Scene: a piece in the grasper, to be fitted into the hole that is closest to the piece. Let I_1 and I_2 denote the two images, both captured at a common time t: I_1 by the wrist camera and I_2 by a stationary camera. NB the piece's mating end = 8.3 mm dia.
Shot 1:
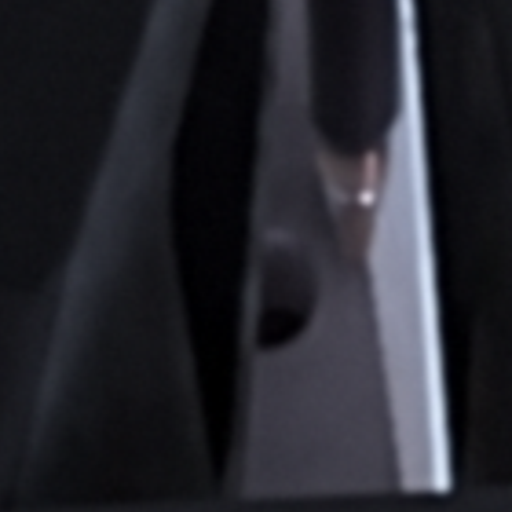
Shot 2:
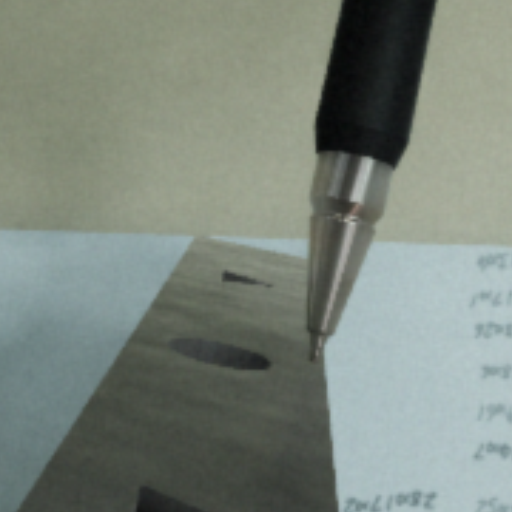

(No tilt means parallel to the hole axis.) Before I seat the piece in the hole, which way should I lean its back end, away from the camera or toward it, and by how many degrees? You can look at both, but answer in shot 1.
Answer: Toward the camera, by 13.2 degrees.
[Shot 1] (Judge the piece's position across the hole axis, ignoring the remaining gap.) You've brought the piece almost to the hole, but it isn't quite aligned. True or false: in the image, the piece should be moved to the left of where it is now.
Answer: True
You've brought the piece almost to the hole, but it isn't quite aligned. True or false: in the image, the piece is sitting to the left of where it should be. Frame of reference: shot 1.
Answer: False
